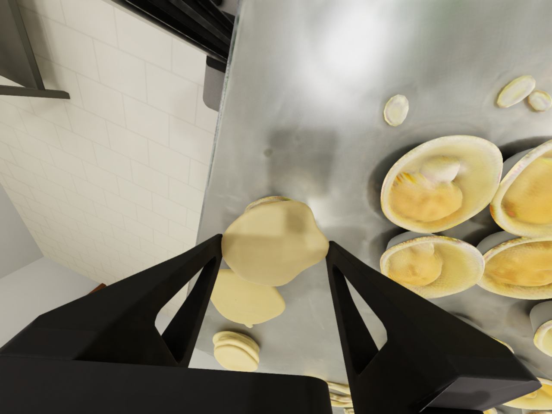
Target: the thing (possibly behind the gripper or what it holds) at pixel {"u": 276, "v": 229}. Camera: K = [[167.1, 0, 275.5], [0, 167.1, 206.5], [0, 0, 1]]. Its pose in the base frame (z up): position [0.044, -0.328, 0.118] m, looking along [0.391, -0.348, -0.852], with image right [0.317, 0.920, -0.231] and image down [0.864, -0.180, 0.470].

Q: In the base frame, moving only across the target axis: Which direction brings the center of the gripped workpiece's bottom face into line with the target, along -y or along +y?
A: -y

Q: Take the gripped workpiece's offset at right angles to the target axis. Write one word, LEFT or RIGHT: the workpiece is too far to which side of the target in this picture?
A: RIGHT

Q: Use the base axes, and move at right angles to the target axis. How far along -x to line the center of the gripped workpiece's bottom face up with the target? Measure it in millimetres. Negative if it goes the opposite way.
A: 3.0

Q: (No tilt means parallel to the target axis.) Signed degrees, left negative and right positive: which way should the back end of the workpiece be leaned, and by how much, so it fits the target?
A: -11°

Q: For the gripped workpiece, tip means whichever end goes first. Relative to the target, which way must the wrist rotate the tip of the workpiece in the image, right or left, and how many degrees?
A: Right, 11 degrees

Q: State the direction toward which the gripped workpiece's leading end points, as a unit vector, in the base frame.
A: [-0.07, -0.19, -0.98]

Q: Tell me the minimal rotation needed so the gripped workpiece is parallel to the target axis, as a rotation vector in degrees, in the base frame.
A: [11, -4, 0]

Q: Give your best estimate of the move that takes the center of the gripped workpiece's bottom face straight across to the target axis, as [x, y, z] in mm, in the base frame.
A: [-3.0, -2.0, 0.0]

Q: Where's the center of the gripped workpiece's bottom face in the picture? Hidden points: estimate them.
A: (277, 240)

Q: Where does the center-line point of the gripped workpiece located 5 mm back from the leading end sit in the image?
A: (277, 245)

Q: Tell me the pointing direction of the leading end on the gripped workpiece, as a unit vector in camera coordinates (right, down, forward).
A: [0.03, -0.48, 0.87]

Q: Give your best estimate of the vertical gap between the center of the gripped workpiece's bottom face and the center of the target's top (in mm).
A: 9.4 mm

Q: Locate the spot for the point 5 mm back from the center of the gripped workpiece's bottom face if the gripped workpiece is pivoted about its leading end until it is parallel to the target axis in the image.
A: (276, 245)

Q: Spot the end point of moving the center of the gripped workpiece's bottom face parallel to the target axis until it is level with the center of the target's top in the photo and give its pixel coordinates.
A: (280, 232)
